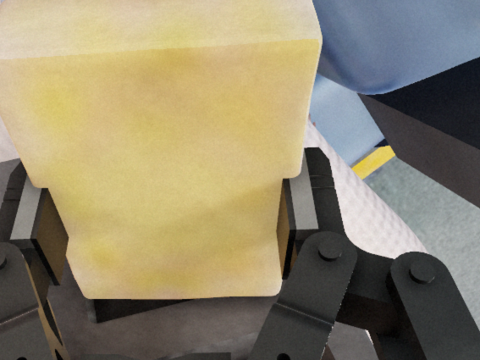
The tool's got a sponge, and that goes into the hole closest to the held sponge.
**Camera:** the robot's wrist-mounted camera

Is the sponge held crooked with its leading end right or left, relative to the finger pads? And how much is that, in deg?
0°
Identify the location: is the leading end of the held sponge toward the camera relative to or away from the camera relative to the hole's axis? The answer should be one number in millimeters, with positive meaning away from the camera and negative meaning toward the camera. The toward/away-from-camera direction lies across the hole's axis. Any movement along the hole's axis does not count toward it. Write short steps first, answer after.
Leading end at (181, 266), hole at (181, 261)
Gap along the axis ≈ 0.9 mm
Pushed straight in, it lands at (181, 268)
Its miss has a component of 6.6 px toward the camera
Scale that way ≈ 2.21 px/mm
Offset = 6.6 / 2.21 = 3.0 mm
=> -3.0
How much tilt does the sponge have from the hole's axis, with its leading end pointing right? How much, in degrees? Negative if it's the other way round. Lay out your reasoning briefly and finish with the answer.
Leading end at (181, 266)
50 mm back along its center line: (168, 172)
If it were straight, that would be at (171, 170)
The difference has a component of 2.6 px left
At about 3.43 px/mm, that's 2.6 / 3.43 = 0.8 mm
Its rear end leans asin(0.8 / 50) = 1° that way, so its leading end points right
=> 1
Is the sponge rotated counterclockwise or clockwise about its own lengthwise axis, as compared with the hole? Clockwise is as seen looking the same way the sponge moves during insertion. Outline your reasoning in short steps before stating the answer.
Across its leading end, its midline runs from (88, 269) to (276, 264)
Matched to the hole, that would run from (89, 291) to (270, 243)
So it's rolled about 16° clockwise
=> clockwise
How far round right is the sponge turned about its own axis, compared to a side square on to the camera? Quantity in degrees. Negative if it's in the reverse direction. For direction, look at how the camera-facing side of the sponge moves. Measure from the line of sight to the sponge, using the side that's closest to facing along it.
-7
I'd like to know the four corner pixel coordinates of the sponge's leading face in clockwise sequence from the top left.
(93, 238), (272, 232), (280, 299), (84, 303)
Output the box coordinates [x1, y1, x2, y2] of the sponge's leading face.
[84, 232, 280, 303]
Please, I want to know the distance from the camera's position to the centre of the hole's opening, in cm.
19.2 cm
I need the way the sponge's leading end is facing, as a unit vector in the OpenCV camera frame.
[0.09, 0.58, 0.81]
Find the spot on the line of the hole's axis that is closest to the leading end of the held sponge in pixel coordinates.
(181, 260)
